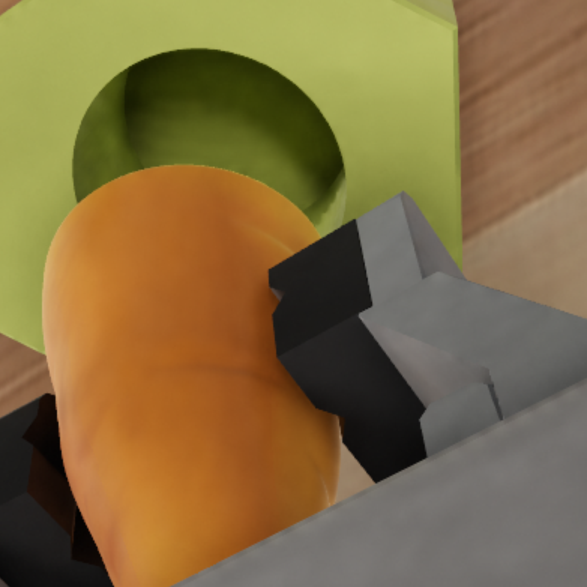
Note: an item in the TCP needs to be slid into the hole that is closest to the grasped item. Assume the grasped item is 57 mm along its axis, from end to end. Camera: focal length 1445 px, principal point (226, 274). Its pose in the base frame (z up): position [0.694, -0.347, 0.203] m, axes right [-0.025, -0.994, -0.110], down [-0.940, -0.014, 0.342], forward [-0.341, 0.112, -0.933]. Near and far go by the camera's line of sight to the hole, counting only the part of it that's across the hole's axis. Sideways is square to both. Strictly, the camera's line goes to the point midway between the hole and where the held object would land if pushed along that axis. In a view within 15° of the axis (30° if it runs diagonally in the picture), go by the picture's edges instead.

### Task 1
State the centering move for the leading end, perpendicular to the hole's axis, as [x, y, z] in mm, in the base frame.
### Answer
[7.4, -0.5, 0.0]

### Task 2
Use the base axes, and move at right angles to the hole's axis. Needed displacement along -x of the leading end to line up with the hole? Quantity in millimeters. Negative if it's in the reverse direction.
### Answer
-7

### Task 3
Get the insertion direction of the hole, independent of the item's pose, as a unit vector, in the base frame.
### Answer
[0.00, 0.00, -1.00]

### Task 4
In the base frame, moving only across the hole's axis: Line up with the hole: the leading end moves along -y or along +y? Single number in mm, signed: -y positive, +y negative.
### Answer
0

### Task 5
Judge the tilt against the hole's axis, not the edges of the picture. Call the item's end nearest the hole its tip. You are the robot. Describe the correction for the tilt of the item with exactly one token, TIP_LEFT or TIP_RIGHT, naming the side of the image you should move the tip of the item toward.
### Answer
TIP_RIGHT

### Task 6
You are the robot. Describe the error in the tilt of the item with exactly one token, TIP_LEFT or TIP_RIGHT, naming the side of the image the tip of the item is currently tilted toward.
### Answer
TIP_LEFT

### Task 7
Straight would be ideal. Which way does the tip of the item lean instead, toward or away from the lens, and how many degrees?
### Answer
Toward the lens, 9°

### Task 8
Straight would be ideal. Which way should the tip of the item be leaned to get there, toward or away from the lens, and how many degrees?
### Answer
Away from the lens, 9°

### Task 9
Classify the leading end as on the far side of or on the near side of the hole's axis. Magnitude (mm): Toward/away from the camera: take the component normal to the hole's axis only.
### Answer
Far side, 7 mm

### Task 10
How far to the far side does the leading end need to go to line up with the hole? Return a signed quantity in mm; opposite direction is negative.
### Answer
-7

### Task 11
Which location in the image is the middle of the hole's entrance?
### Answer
(206, 185)

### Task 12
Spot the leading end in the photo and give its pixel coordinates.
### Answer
(188, 289)

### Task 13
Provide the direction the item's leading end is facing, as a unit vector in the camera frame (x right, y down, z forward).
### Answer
[-0.04, -0.54, 0.84]

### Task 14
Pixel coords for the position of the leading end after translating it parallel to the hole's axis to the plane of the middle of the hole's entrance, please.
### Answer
(204, 246)

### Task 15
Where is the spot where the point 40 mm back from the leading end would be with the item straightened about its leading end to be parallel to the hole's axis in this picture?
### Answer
(122, 460)
